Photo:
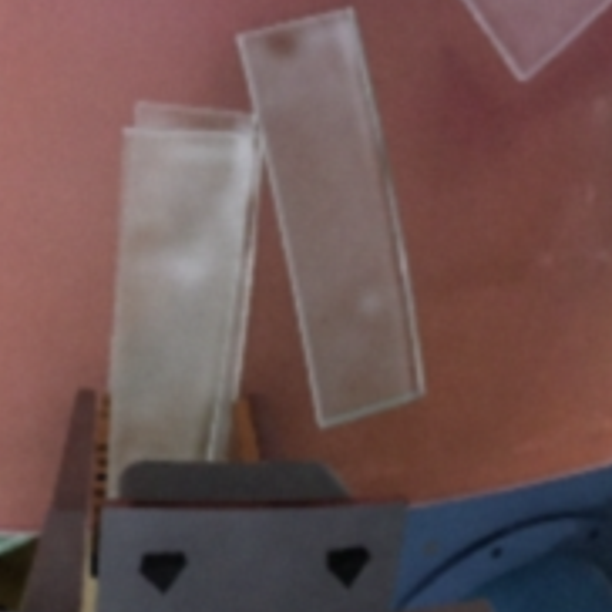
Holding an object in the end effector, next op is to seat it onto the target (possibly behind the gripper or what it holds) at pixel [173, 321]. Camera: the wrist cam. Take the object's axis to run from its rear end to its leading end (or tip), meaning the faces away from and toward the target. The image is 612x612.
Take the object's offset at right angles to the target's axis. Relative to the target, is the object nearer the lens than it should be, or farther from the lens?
Farther

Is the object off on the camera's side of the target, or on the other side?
the other side

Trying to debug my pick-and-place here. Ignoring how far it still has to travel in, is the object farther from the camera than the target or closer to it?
Farther

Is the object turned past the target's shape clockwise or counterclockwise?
counterclockwise

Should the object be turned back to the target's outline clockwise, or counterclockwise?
clockwise

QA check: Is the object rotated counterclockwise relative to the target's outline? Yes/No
Yes

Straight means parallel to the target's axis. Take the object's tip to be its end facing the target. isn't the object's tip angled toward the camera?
yes

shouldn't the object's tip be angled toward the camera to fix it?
no

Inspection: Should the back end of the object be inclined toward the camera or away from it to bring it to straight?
The back end should be inclined 7° toward the camera.
